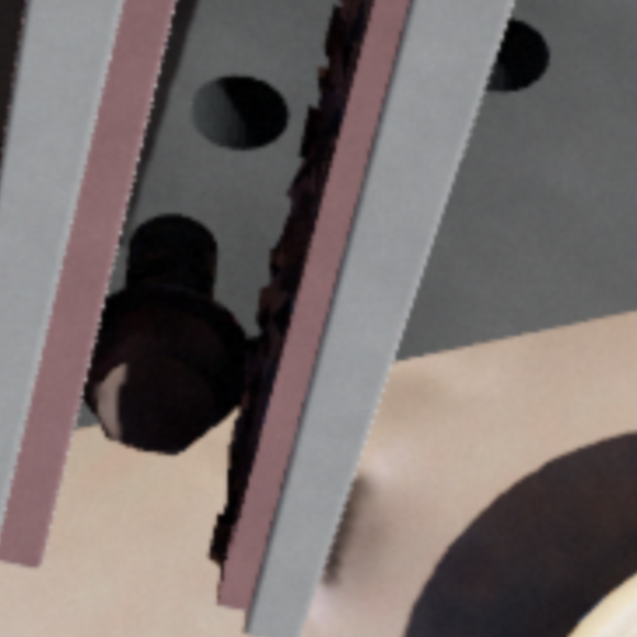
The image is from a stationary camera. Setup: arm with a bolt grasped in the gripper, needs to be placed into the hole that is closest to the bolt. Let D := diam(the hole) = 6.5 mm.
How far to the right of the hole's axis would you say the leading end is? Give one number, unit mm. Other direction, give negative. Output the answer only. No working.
-3
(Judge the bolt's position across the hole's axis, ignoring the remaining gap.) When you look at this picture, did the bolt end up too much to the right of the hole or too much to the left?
left
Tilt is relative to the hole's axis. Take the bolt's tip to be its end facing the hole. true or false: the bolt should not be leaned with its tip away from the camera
true
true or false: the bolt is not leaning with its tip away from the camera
false
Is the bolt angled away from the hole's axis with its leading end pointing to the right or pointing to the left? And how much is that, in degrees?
Left, 1 degree
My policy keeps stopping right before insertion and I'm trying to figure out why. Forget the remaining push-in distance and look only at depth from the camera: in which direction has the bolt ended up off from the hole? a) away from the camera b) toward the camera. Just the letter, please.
a
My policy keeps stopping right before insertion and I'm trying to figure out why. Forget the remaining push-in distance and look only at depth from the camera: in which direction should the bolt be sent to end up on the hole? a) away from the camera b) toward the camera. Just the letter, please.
b
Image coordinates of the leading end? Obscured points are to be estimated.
(173, 246)
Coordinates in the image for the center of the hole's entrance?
(239, 112)
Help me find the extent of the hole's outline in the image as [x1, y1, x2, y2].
[189, 75, 288, 149]
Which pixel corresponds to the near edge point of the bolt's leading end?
(178, 209)
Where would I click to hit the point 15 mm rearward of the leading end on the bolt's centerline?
(159, 375)
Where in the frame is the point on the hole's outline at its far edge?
(234, 149)
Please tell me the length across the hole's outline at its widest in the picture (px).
99 px
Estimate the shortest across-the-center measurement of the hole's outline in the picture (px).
74 px
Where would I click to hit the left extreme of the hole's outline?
(189, 106)
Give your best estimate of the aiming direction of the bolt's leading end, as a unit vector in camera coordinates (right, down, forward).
[0.09, -0.55, 0.83]
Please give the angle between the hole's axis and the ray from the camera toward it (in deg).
42 degrees
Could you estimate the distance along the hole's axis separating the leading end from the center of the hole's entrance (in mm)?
10 mm
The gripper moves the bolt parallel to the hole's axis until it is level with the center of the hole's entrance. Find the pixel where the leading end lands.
(187, 141)
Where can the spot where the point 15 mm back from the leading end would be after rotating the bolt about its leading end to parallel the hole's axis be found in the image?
(153, 406)
